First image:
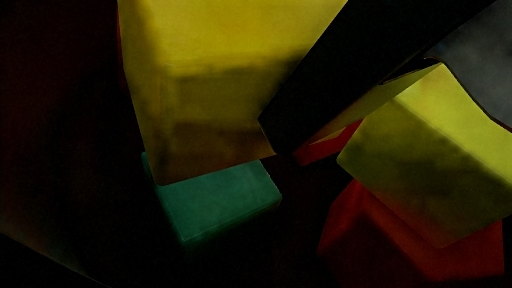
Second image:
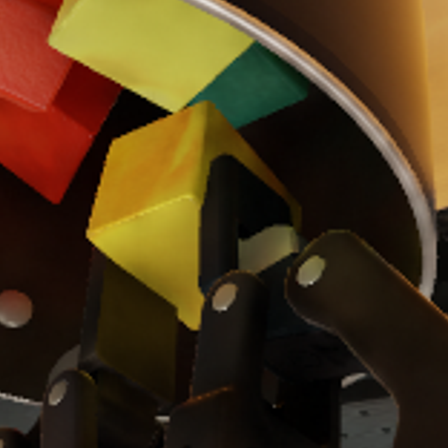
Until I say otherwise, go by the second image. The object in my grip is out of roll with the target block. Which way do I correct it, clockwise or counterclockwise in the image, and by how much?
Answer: Counterclockwise, by 5°.
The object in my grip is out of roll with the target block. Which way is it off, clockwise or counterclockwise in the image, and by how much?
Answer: Clockwise, by 5°.
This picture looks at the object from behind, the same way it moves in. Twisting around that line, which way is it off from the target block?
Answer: Clockwise.
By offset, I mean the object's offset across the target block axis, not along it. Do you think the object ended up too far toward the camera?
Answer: Yes
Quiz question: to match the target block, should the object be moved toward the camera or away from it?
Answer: Away from it
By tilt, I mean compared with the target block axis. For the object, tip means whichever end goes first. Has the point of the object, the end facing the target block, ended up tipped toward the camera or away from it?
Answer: Away from it
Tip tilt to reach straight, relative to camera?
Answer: 6° toward the camera.
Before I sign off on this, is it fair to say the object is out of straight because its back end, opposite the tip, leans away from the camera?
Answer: No
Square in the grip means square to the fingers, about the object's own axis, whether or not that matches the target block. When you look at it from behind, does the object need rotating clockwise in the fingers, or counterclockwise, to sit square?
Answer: counterclockwise
